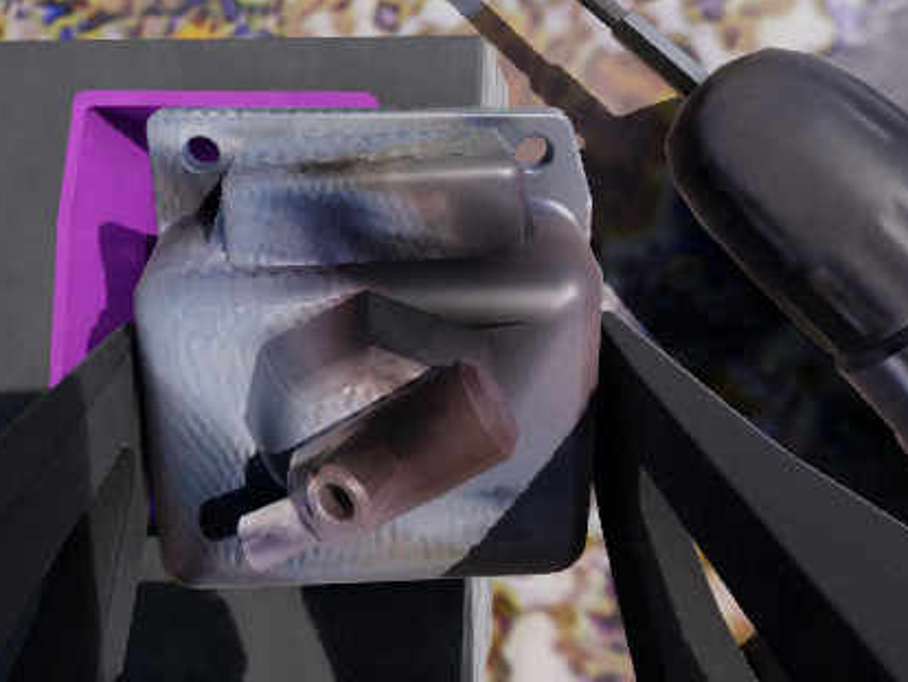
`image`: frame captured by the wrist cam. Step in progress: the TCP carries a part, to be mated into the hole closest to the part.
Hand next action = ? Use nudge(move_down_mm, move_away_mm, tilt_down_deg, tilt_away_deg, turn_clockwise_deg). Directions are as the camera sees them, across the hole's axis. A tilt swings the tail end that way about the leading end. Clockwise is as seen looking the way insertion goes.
nudge(-11.5, 31.4, -25, 8, 0)

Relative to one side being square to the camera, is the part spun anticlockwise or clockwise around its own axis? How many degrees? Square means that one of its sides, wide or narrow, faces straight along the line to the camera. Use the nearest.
2 degrees clockwise

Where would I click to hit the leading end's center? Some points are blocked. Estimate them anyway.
(376, 338)

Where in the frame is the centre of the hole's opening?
(218, 302)

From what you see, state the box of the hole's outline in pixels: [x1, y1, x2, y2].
[49, 105, 397, 529]

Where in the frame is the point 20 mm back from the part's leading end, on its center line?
(378, 421)

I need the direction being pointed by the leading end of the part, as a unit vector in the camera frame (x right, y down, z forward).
[-0.01, -0.28, 0.96]

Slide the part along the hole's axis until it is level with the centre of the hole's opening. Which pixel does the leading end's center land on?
(405, 324)

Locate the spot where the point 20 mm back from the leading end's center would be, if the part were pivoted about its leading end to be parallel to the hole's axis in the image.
(335, 357)
